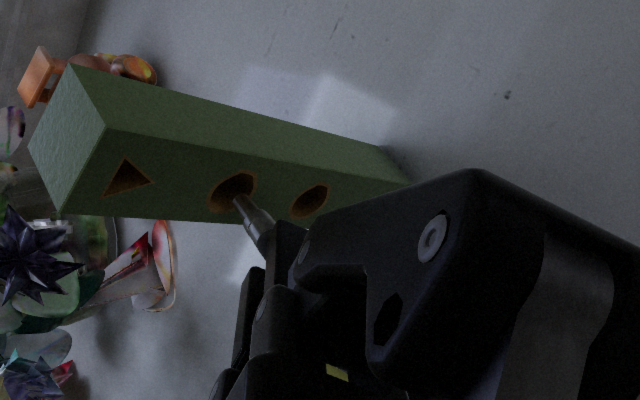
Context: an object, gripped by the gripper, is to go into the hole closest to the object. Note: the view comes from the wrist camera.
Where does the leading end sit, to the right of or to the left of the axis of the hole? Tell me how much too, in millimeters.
0 mm
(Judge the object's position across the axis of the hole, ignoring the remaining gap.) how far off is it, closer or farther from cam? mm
farther, 2 mm
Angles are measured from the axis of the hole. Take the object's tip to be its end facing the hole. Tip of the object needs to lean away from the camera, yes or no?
No
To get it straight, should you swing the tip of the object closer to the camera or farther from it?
closer
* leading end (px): (240, 200)
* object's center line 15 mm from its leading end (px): (261, 227)
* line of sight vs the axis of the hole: 54.3°
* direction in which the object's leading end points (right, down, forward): [-0.51, -0.54, 0.67]
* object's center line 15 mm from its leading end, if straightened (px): (263, 233)
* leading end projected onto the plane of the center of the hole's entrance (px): (236, 194)
